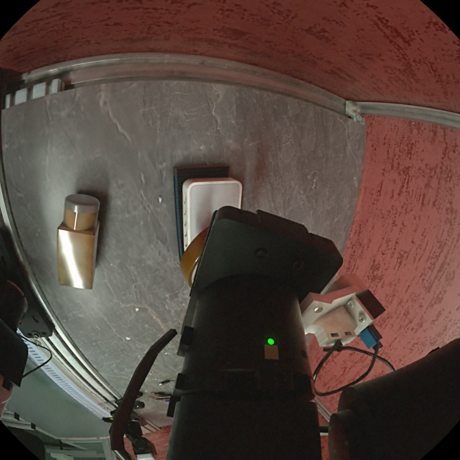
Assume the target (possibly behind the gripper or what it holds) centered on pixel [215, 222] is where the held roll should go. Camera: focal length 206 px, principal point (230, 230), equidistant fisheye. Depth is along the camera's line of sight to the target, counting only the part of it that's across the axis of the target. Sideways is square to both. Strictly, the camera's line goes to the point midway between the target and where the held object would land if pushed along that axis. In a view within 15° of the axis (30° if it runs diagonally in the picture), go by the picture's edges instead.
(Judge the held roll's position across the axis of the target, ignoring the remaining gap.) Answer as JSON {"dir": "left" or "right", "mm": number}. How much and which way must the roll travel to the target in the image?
{"dir": "right", "mm": 19}

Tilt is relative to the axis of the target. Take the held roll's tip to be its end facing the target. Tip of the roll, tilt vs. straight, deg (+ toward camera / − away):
22.1°
